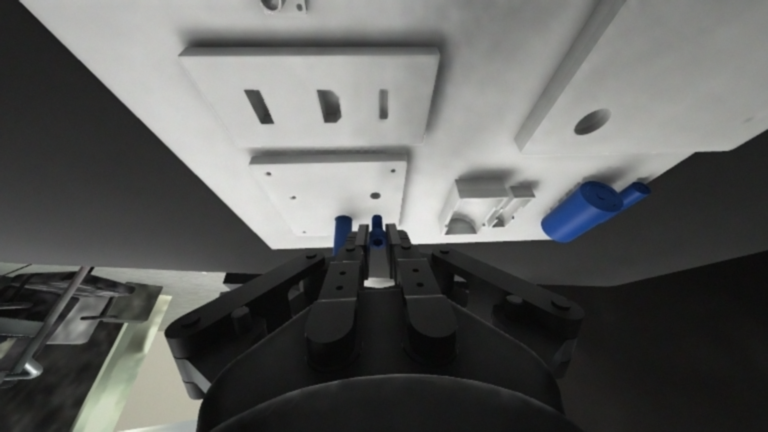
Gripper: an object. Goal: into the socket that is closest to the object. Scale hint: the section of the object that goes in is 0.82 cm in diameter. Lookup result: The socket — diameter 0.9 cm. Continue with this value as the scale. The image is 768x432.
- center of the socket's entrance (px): [375, 195]
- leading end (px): [376, 218]
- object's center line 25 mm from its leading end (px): [377, 239]
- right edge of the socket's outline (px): [380, 195]
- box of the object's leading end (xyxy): [371, 214, 382, 222]
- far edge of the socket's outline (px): [375, 199]
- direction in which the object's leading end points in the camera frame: [-0.05, -0.58, 0.81]
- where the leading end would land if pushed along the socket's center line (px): [376, 195]
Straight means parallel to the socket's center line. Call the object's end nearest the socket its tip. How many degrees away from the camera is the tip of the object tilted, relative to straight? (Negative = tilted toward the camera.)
22.7°
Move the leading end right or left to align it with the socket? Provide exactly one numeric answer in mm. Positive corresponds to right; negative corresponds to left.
-0.5
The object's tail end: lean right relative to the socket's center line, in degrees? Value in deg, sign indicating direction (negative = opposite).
0.0
